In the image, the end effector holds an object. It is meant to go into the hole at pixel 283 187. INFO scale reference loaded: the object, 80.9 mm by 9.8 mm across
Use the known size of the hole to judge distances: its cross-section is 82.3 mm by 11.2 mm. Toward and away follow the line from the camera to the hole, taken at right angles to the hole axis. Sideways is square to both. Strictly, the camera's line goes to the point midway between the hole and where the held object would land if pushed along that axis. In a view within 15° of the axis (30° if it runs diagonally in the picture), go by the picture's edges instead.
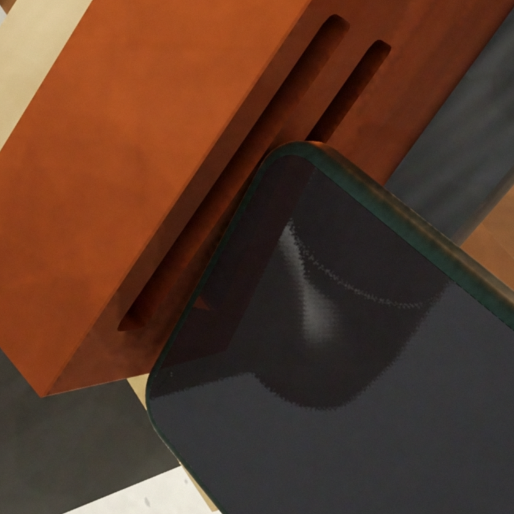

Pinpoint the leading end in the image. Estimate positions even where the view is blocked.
(213, 269)
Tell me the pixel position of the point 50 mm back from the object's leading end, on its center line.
(369, 426)
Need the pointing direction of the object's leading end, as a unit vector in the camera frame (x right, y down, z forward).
[-0.65, -0.55, 0.53]
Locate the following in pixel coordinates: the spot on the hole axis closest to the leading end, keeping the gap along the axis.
(288, 192)
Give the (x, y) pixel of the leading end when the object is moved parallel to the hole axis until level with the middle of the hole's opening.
(208, 264)
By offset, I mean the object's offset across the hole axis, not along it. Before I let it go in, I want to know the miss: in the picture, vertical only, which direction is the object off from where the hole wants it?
Down
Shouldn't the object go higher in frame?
Yes
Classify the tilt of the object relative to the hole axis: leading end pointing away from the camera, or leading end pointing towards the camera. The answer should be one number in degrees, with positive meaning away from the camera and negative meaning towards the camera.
6
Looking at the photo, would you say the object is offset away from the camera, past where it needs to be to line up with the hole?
No
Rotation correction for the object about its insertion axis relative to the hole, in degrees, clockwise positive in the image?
+9
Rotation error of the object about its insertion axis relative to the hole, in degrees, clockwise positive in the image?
-9
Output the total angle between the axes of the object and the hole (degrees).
6°
